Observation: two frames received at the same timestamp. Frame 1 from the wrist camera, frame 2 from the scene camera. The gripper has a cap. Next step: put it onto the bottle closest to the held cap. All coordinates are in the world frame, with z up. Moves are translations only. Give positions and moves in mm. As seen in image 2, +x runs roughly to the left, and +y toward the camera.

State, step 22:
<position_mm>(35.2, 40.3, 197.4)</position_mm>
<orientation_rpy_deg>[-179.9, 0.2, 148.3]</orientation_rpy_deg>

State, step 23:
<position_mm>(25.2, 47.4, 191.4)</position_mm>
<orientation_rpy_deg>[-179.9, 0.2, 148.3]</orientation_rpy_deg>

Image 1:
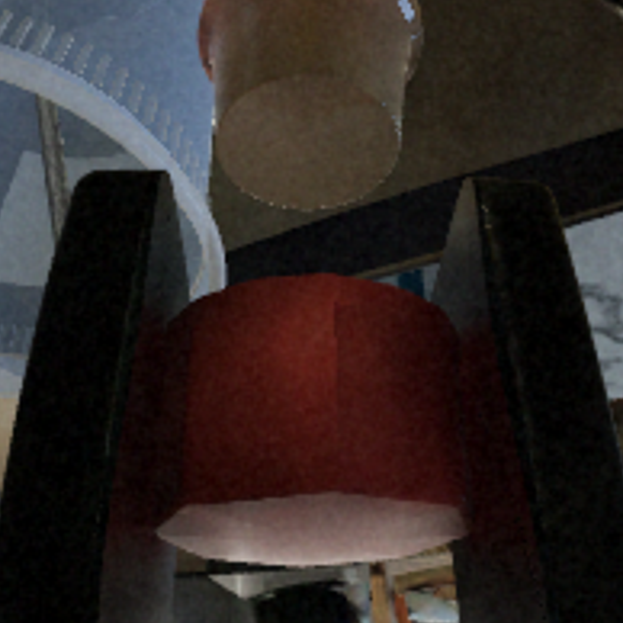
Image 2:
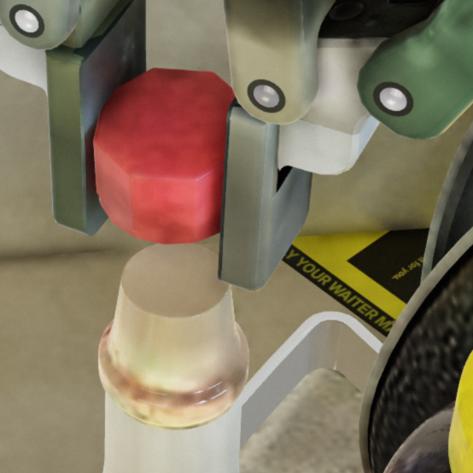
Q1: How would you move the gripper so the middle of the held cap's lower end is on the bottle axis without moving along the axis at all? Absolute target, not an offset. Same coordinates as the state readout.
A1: (24.6, 45.7, 191.4)
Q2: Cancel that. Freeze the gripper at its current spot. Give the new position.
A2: (25.2, 47.4, 191.4)
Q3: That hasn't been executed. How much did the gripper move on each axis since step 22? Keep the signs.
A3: (-10.0, 7.1, -6.0)
